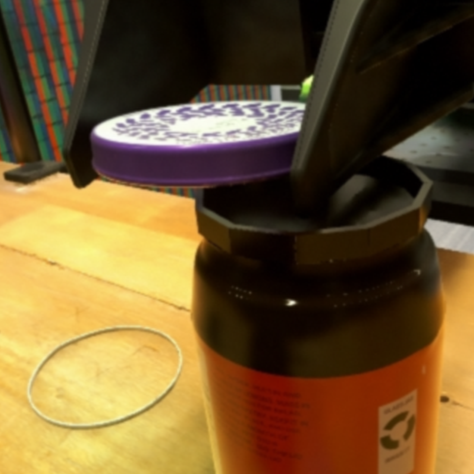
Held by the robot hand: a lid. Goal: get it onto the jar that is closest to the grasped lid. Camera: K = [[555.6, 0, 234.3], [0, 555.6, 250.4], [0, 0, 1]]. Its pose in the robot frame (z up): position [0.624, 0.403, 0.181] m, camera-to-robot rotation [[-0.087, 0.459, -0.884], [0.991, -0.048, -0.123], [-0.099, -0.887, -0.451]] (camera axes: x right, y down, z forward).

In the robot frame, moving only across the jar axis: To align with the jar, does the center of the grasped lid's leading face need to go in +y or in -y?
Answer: +y

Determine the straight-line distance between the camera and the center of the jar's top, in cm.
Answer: 14.6 cm

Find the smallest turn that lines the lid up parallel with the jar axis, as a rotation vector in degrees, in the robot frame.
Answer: [2, 4, 0]

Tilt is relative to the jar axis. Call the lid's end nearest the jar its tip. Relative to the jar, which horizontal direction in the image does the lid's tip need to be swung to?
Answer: Right

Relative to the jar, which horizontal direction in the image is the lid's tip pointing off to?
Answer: Left

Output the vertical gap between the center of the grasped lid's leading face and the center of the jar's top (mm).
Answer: 6.5 mm

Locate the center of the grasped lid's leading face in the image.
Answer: (215, 152)

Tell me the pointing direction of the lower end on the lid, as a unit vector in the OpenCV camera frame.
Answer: [0.06, 0.92, 0.39]

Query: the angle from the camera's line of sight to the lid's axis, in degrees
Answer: 77 degrees

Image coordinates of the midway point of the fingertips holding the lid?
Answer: (175, 181)

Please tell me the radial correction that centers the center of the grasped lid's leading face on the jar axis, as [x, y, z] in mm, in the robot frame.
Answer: [11.7, 25.0, 0.0]

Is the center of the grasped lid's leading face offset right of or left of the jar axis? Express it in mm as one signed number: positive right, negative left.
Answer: -24.1

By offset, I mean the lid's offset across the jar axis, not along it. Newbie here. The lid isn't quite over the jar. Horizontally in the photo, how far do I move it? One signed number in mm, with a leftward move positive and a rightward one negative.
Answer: -24.1 mm

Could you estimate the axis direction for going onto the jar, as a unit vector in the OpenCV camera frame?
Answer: [0.10, 0.89, 0.45]

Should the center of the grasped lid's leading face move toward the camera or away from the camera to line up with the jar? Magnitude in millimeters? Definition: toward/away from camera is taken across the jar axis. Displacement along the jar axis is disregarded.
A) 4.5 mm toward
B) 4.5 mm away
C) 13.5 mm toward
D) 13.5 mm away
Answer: C

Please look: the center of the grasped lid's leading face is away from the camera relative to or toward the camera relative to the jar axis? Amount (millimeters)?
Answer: away, 13.5 mm

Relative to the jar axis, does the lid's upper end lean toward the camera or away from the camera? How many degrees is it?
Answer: away, 4 degrees

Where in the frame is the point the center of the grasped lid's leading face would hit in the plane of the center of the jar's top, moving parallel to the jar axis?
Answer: (217, 175)

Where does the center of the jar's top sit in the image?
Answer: (308, 184)

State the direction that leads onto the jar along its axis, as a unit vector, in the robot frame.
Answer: [0.00, 0.00, -1.00]

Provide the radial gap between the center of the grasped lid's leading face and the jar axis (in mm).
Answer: 27.6 mm
